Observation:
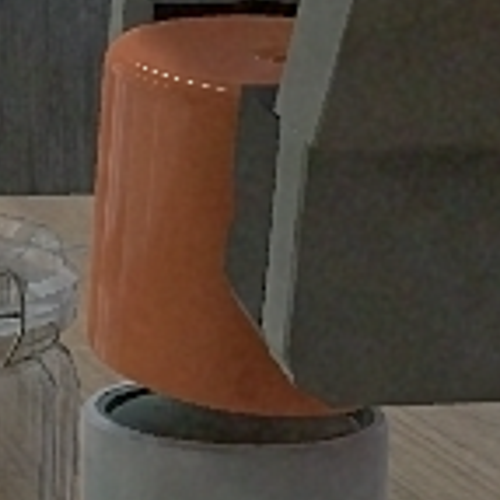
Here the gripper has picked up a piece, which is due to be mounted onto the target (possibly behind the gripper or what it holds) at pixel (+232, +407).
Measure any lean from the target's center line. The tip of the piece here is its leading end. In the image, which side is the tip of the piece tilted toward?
Left
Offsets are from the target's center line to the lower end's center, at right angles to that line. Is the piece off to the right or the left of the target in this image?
The right
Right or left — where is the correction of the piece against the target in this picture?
Left
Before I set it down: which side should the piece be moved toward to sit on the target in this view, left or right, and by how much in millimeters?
Left, 1 millimeter
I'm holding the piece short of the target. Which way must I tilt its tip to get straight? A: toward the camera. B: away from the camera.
A
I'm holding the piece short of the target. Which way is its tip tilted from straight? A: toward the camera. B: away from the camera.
B
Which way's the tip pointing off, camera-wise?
Away from the camera.
